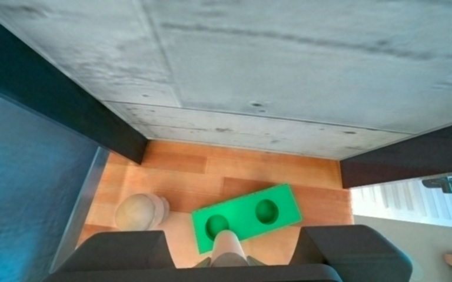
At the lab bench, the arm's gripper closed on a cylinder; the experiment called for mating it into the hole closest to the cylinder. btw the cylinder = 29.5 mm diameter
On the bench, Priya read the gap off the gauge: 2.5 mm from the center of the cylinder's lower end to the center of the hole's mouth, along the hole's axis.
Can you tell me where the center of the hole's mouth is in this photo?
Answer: (217, 227)

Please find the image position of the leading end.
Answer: (226, 243)

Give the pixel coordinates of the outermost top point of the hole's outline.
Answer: (217, 214)

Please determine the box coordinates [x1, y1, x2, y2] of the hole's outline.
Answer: [204, 214, 229, 241]

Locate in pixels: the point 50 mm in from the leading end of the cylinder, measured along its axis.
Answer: (227, 257)

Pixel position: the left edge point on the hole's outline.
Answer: (204, 227)

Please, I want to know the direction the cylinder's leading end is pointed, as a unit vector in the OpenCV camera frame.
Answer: [-0.03, 0.34, 0.94]

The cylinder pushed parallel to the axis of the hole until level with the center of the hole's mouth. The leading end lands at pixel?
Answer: (226, 243)

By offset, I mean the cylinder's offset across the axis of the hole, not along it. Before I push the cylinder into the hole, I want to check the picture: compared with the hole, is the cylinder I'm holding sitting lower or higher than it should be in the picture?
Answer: lower

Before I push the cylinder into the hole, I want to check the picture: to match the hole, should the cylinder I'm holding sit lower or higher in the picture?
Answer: higher

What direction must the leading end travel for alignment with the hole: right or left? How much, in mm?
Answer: left, 11.5 mm

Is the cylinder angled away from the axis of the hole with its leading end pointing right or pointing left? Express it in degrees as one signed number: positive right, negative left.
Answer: -1
